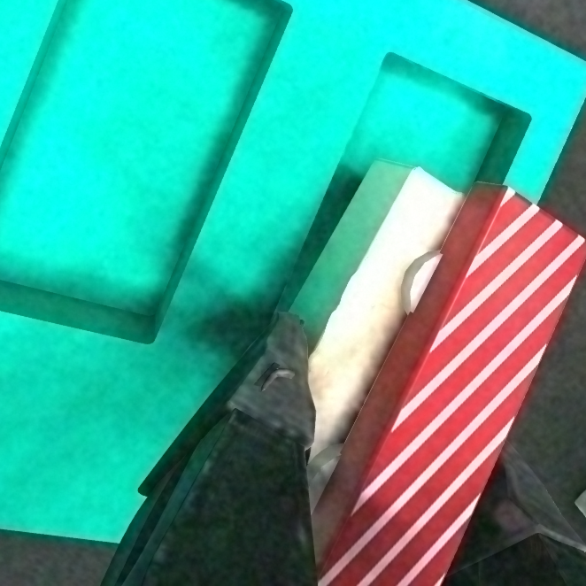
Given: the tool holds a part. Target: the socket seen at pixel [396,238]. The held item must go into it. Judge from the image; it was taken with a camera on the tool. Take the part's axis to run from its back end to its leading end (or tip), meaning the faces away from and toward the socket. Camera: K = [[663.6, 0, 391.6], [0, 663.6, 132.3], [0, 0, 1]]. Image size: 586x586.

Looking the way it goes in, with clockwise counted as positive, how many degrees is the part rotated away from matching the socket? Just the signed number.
+11
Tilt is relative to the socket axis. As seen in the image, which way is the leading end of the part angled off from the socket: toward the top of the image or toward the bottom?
bottom
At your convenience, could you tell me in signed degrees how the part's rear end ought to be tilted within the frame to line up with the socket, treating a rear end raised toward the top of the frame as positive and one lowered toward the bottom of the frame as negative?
-11°
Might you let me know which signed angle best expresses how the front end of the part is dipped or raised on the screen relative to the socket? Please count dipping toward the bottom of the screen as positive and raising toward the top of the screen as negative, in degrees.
+11°
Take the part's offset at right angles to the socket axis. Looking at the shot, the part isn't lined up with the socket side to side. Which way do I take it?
Right
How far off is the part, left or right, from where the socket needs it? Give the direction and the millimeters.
12.2 mm left
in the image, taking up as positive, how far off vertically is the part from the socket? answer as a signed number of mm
-18.5 mm
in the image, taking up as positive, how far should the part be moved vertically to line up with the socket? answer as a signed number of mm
+18.5 mm
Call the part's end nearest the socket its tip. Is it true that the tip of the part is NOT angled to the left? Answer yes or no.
no
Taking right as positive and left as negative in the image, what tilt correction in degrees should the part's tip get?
7°
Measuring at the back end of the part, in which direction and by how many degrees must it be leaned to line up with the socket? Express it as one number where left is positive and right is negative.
+7°
